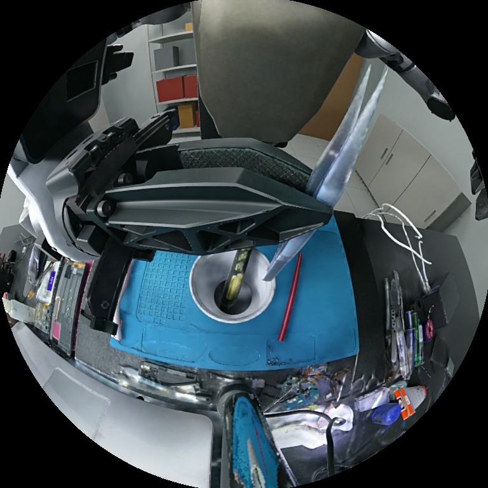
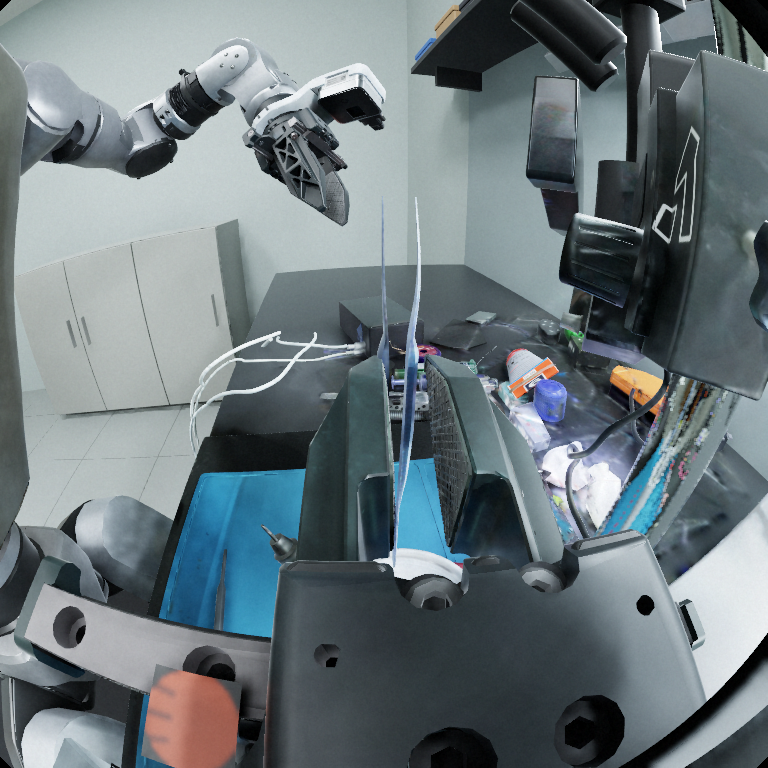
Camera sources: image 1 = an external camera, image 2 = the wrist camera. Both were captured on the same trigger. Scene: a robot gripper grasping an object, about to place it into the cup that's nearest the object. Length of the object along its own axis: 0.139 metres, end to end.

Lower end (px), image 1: x=266, y=280
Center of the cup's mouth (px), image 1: x=232, y=278
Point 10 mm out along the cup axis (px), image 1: x=232, y=274
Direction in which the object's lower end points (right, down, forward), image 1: [-0.09, 0.50, 0.86]
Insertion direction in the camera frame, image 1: [-0.07, 0.50, 0.86]
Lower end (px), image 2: x=394, y=560
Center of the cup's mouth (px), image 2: x=402, y=616
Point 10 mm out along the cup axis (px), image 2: x=403, y=606
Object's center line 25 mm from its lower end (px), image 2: x=395, y=525
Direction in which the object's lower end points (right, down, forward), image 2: [0.00, 0.88, 0.48]
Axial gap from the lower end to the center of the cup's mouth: 1.6 mm
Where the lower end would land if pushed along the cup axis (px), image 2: x=394, y=562
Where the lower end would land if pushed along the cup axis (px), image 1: x=266, y=281

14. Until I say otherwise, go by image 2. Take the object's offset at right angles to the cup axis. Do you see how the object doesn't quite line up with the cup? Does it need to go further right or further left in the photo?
It needs to go further right.

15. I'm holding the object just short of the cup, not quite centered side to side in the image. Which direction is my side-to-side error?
Leftward.

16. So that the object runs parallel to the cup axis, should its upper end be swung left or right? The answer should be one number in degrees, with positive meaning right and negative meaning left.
0

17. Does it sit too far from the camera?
Yes.

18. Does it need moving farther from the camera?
No.

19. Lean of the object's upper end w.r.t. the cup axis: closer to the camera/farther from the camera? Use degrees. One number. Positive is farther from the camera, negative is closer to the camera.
1
